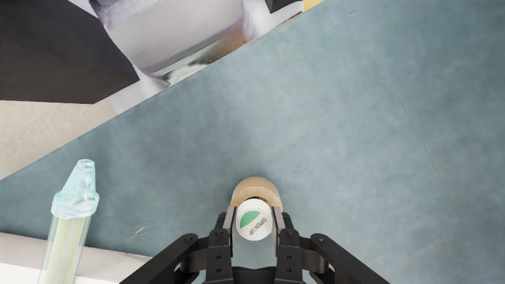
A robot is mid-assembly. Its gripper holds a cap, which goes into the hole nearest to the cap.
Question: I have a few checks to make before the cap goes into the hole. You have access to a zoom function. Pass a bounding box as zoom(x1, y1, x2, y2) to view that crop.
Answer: zoom(210, 160, 310, 260)
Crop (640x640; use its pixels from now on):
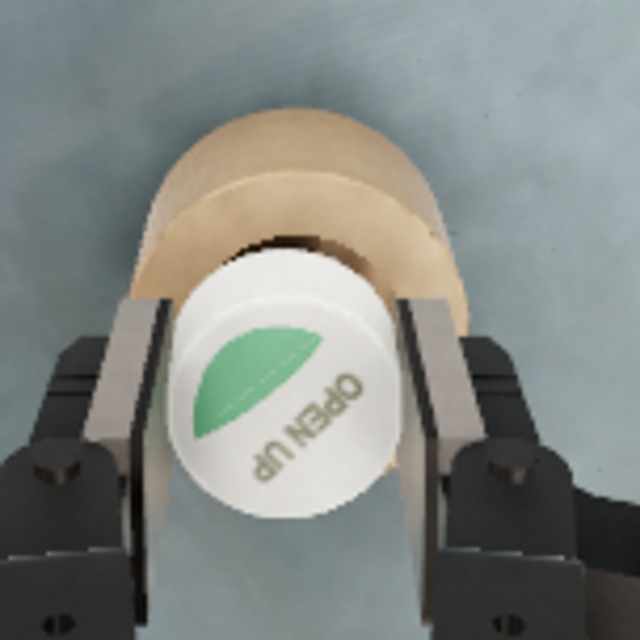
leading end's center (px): (284,357)
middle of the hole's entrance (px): (297,338)
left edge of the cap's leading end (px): (169,360)
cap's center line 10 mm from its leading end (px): (285,395)
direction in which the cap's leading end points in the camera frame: [-0.01, -0.14, 0.99]
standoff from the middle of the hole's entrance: 17.9 mm
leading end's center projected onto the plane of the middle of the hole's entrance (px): (283,299)
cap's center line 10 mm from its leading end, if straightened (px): (284,395)
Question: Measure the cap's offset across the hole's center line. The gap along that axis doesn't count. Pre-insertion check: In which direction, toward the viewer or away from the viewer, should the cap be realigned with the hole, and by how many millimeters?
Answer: Away from the viewer, 6.1 mm
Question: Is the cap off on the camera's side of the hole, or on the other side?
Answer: the camera's side
